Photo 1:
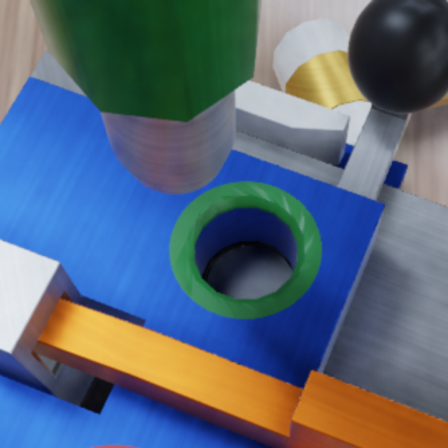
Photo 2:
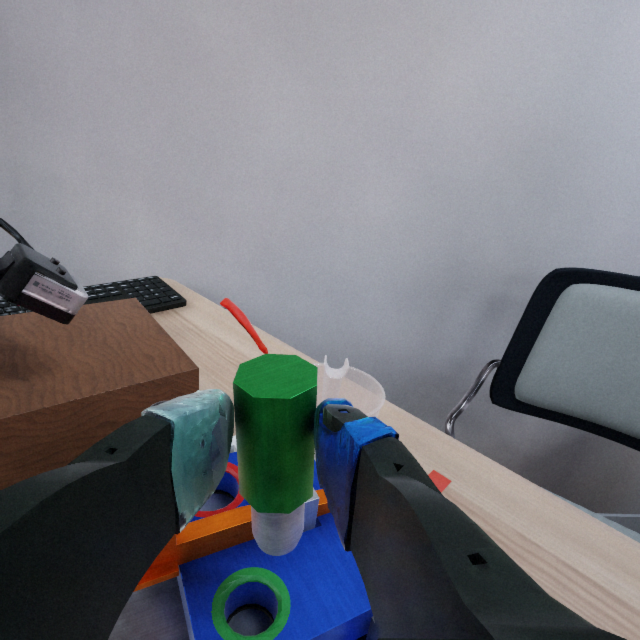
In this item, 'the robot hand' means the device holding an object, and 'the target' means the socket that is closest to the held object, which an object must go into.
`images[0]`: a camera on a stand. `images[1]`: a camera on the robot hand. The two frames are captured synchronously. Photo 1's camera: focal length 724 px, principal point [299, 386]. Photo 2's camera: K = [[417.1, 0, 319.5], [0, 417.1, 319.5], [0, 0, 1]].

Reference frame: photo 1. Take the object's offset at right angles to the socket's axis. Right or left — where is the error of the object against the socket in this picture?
Left
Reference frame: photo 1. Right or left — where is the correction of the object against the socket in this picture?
Right
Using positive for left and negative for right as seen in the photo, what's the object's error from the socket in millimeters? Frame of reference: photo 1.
+8.5 mm
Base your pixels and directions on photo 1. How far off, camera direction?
2.7 mm too far from the camera.
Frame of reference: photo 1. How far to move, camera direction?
2.7 mm toward the camera.
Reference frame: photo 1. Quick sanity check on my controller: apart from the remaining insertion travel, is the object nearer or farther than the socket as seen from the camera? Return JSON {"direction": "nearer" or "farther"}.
{"direction": "farther"}
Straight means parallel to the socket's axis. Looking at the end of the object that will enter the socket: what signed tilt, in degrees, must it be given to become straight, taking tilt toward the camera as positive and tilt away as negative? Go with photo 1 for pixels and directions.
4°
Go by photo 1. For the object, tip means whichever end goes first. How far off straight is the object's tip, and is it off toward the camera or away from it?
4°, away from the camera
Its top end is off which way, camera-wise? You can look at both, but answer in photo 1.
Toward the camera.
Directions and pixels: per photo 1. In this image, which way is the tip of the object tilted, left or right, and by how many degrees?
Left, 3 degrees
